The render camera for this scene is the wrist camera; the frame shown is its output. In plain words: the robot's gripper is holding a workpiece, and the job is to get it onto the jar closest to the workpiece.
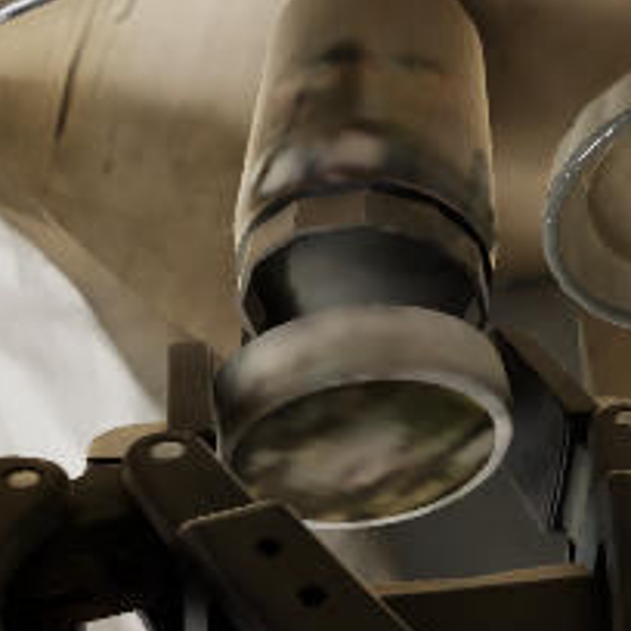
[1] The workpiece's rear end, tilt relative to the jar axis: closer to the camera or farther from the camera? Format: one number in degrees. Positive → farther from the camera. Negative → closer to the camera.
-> 0
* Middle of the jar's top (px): (361, 312)
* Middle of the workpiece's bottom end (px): (355, 402)
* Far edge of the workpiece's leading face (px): (348, 479)
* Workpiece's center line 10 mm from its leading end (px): (362, 450)
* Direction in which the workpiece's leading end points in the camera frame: [0.01, -0.73, 0.68]
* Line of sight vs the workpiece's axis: 56°
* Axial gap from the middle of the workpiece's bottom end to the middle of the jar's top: 19 mm
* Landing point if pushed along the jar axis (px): (363, 319)
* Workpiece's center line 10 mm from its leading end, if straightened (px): (351, 450)
